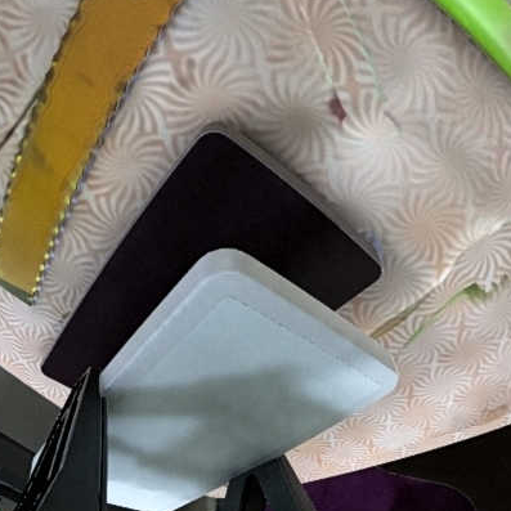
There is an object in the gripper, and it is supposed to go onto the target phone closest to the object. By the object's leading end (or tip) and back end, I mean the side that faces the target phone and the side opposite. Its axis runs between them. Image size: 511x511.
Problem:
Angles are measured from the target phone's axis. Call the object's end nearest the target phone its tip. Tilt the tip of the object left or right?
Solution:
Right
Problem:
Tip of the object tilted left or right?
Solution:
Left
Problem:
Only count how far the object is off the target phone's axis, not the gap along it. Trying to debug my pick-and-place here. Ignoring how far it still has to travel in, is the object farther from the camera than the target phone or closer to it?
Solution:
Closer
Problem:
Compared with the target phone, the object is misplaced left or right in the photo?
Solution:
Right
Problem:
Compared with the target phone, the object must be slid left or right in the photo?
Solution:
Left
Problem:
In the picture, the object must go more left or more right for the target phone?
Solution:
More left
